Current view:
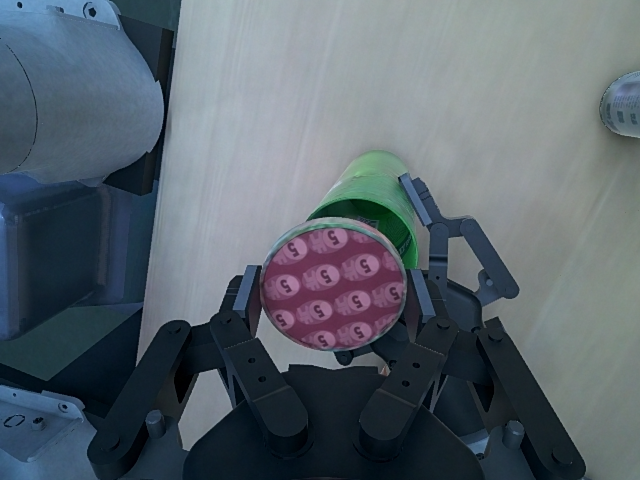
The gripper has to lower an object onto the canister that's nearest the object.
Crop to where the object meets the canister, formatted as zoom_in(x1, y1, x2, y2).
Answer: zoom_in(190, 100, 430, 340)
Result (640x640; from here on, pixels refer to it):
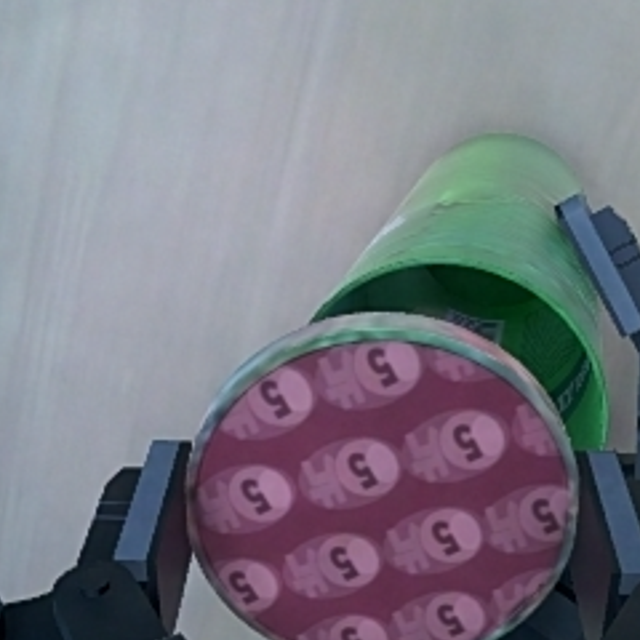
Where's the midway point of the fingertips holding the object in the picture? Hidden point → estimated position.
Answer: (380, 484)
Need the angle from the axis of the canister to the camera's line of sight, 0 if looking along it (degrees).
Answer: 21.3°
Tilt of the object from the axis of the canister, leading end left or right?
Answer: left
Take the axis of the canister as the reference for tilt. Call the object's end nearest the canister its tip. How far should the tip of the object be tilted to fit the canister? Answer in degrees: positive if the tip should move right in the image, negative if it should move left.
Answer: +11.1°
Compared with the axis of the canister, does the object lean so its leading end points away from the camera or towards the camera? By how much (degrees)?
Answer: towards, 2.9°
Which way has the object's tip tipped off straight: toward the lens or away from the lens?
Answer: Toward the lens, by 2.9°.
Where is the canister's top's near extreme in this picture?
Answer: (497, 265)
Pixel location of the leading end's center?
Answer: (381, 490)
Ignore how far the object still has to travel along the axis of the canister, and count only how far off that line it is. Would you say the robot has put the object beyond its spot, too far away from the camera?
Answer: Yes
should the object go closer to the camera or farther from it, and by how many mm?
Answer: closer to the camera, 7.6 mm
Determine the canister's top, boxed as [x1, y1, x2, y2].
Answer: [283, 257, 609, 564]
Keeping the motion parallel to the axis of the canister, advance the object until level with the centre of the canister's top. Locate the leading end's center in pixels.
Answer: (401, 439)
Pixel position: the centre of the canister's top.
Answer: (441, 417)
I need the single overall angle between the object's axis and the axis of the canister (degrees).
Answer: 11.5°
